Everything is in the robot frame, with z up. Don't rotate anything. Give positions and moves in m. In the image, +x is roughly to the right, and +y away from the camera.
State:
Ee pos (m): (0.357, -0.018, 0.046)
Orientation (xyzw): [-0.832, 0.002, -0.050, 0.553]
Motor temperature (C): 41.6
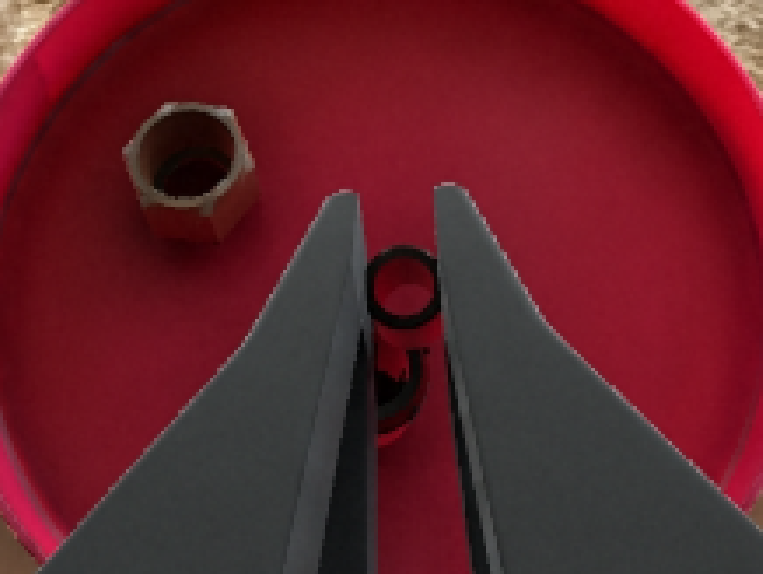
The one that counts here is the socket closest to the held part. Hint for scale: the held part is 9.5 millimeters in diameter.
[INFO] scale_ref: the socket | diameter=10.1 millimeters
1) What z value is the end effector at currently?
0.046 m
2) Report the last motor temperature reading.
41.6 C
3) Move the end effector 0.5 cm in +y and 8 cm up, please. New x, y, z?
(0.357, -0.013, 0.126)
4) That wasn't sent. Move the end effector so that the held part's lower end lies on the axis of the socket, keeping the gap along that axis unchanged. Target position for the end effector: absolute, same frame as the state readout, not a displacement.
(0.351, -0.024, 0.046)
